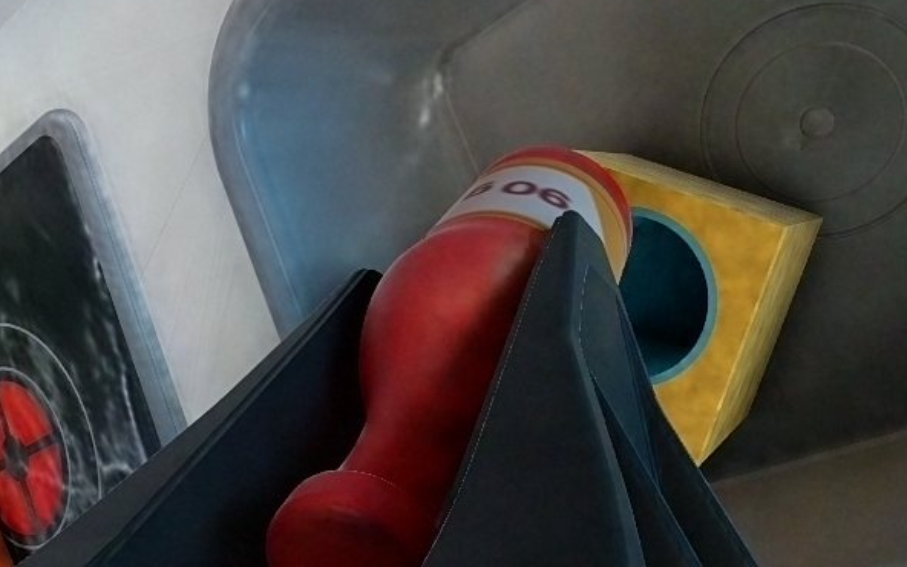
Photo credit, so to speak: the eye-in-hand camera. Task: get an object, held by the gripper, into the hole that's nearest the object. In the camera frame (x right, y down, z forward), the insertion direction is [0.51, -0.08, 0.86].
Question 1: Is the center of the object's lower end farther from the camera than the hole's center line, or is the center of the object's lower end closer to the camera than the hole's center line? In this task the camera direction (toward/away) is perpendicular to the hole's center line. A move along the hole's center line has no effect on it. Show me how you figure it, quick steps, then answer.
Leading end at x=549, y=224, hole at x=626, y=297
Gap along the axis ≈ 15.5 mm
Pushed straight in, it lands at x=580, y=221
Its miss has a component of 28.5 px farther from the camera
Scale that way ≈ 4.27 px/mm
Offset = 28.5 / 4.27 = 6.7 mm
Answer: Farther

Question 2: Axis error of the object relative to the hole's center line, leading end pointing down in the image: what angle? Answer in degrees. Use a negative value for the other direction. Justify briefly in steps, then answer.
Leading end at x=549, y=224
50 mm back along its center line: x=482, y=337
If it were straight, that would be at x=407, y=238
The difference has a component of 111.9 px down in the image
At about 6.58 px/mm, that's 111.9 / 6.58 = 17.0 mm
Its rear end leans asin(17.0 / 50) = 20° that way, so its leading end points up in the image
Answer: -20

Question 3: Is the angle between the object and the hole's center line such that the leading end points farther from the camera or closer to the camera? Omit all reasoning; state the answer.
Farther
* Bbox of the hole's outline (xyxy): [551, 215, 707, 378]
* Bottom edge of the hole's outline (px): x=643, y=378
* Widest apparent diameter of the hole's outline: 165 px
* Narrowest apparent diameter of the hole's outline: 154 px
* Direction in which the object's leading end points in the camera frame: [0.28, -0.38, 0.88]
